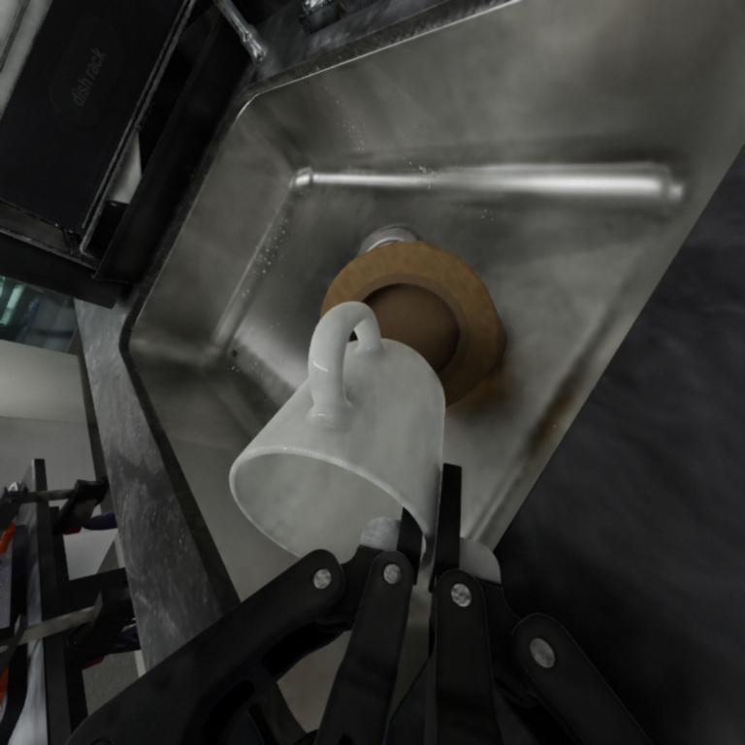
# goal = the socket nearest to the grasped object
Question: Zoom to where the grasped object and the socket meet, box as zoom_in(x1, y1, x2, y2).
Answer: zoom_in(140, 130, 590, 580)
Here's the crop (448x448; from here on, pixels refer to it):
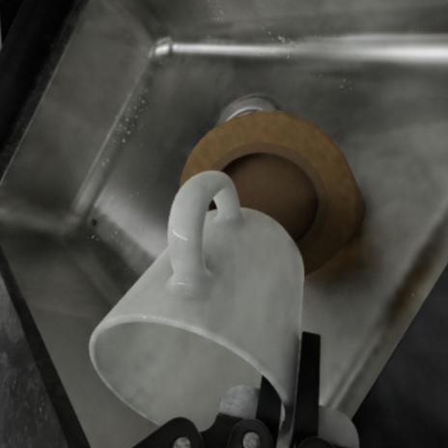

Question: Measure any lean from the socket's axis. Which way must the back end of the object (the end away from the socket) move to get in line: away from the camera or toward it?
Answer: Toward it

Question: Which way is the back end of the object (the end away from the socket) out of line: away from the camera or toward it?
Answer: Away from the camera

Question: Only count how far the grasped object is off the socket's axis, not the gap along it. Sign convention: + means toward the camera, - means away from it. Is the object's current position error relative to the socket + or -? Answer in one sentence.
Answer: The error is -.
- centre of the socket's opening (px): (261, 209)
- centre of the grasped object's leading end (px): (243, 253)
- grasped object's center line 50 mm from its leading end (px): (218, 312)
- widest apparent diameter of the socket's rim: 111 px
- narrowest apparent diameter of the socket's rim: 103 px
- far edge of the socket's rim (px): (242, 252)
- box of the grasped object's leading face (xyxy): [194, 205, 296, 292]
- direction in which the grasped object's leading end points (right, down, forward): [0.27, -0.54, 0.80]
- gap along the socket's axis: 33 mm
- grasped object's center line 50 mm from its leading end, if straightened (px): (220, 305)
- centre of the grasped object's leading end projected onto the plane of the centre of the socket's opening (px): (252, 231)
